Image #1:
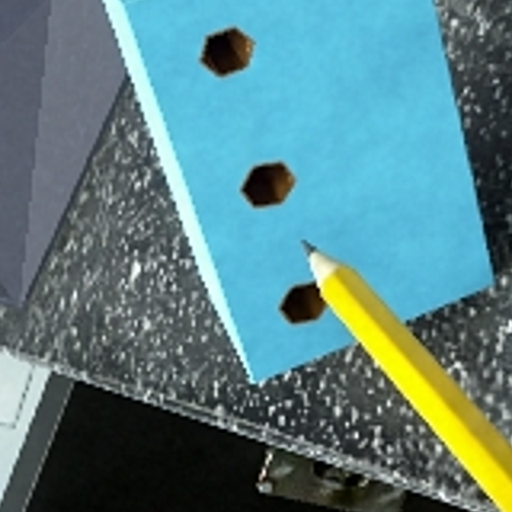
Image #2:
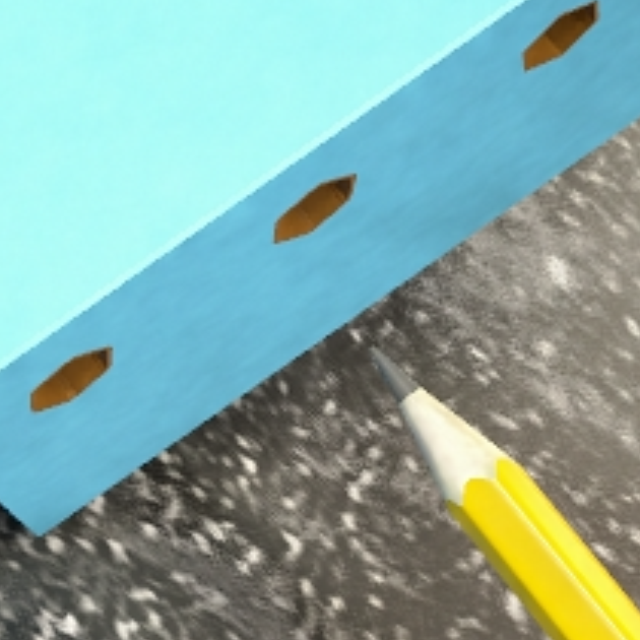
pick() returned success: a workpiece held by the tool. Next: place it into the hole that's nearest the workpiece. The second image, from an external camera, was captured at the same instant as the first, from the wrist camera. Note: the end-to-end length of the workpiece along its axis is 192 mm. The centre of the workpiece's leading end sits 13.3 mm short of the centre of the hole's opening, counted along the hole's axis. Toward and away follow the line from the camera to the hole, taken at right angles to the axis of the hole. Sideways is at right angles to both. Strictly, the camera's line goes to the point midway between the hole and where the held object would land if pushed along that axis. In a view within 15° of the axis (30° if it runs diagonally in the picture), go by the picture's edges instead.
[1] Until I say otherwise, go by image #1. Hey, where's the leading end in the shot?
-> [302, 241]
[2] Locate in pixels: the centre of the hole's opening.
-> [268, 184]
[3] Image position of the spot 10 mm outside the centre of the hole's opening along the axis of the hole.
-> [286, 216]
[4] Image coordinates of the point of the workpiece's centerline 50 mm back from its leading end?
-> [444, 405]
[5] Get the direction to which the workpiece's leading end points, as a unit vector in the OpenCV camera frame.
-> [-0.52, -0.44, 0.73]
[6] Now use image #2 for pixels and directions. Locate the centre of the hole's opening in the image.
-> [314, 209]
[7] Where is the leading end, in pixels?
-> [370, 347]
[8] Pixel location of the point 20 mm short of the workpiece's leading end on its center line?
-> [517, 528]
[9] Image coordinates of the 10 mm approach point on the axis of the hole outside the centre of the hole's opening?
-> [380, 292]
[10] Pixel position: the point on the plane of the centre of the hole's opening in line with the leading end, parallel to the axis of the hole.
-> [283, 235]
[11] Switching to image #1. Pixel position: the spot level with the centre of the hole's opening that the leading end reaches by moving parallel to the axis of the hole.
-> [278, 199]
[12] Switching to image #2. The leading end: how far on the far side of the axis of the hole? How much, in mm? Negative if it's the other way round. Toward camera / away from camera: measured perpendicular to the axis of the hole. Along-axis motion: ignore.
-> 0.6
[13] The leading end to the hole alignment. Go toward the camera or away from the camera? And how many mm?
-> toward, 0.6 mm
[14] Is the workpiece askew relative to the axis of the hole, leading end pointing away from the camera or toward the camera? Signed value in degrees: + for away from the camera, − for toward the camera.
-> -6.6
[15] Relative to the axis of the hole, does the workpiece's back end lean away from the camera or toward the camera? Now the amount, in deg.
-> away, 6.6 deg
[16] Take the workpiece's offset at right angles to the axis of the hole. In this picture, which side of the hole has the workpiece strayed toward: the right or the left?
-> It has strayed toward the left.
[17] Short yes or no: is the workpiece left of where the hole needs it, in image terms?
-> Yes
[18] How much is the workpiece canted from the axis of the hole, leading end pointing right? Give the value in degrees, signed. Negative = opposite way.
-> -1.1
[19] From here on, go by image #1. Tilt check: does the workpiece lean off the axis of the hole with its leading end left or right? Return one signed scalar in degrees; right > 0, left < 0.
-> -6.6
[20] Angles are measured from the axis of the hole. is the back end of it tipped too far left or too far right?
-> right
